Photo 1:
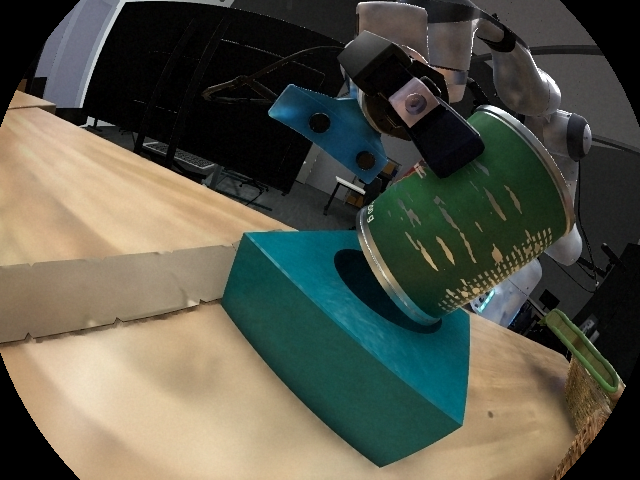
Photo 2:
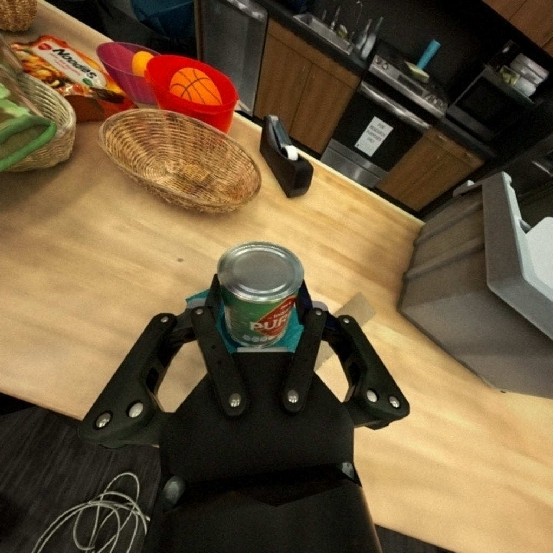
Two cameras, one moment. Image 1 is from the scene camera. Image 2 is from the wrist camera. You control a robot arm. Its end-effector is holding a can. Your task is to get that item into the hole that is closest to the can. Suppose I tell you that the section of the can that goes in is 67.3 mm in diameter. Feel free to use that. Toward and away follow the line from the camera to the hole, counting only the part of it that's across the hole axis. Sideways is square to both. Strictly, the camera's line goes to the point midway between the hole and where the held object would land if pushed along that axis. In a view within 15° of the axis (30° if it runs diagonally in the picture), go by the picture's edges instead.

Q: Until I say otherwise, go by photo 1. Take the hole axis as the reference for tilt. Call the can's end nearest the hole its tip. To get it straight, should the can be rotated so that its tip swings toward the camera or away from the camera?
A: Toward the camera
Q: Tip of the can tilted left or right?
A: Left
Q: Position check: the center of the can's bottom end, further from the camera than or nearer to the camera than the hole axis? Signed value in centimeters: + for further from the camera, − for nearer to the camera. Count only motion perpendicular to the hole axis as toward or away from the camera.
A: -0.29
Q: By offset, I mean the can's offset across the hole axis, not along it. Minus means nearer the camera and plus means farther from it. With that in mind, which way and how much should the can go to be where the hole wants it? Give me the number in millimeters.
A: +2.9 mm
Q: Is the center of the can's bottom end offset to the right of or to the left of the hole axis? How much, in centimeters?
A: 0.21 cm left
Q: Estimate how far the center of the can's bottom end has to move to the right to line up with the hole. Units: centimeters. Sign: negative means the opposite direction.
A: 0.21
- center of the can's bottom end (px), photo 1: (402, 263)
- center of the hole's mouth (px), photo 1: (391, 286)
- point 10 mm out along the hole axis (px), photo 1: (401, 271)
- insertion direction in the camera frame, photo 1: [-0.44, 0.83, 0.34]
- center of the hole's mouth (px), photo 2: (251, 319)
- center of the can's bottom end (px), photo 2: (257, 317)
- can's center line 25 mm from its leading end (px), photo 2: (258, 304)
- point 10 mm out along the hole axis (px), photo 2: (253, 318)
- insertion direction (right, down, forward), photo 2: [-0.29, 0.39, 0.87]
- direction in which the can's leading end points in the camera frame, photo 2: [-0.12, 0.70, 0.71]
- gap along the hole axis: 1.42 cm
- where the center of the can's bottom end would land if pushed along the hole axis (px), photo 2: (255, 319)
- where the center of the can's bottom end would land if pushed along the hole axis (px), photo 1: (387, 285)
